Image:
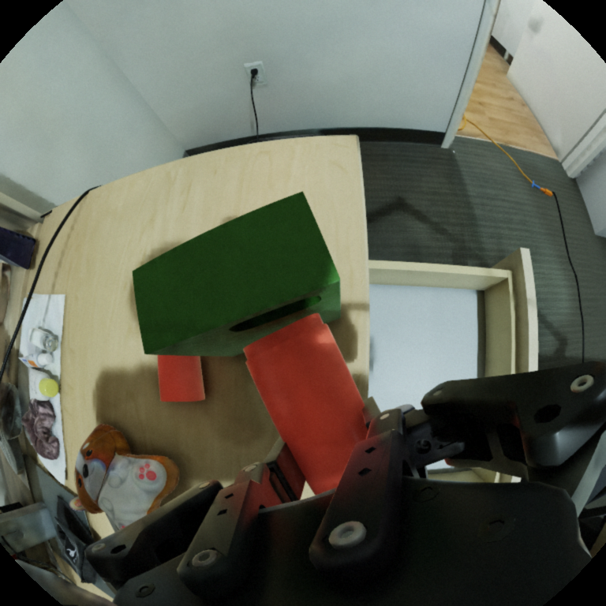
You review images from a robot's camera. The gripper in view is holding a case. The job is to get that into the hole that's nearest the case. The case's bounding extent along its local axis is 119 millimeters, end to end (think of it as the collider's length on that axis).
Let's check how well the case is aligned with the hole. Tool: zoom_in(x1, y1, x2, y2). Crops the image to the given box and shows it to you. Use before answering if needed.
zoom_in(140, 240, 440, 540)
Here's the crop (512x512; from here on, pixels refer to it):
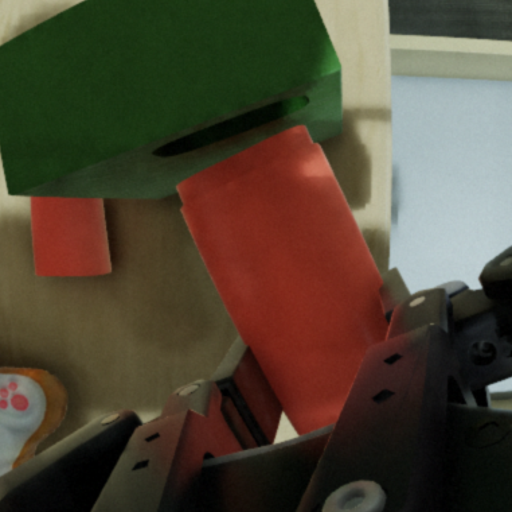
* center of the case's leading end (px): [241, 158]
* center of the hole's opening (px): [230, 128]
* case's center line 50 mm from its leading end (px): [317, 319]
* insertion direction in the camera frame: [-0.33, -0.92, 0.22]
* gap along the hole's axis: 6.6 mm
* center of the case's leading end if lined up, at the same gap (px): [238, 152]
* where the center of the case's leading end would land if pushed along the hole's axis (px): [233, 136]
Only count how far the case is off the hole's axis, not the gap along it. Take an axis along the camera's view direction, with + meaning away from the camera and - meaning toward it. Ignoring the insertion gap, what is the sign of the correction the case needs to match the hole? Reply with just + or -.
-
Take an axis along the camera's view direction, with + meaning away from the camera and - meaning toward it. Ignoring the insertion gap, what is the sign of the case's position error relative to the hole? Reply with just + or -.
+
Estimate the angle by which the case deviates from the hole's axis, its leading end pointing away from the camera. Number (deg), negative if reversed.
2
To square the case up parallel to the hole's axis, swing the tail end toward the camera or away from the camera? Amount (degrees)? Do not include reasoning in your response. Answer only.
away, 2 degrees
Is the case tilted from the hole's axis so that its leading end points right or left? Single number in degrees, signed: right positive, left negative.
-6
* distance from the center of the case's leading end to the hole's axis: 10.7 mm
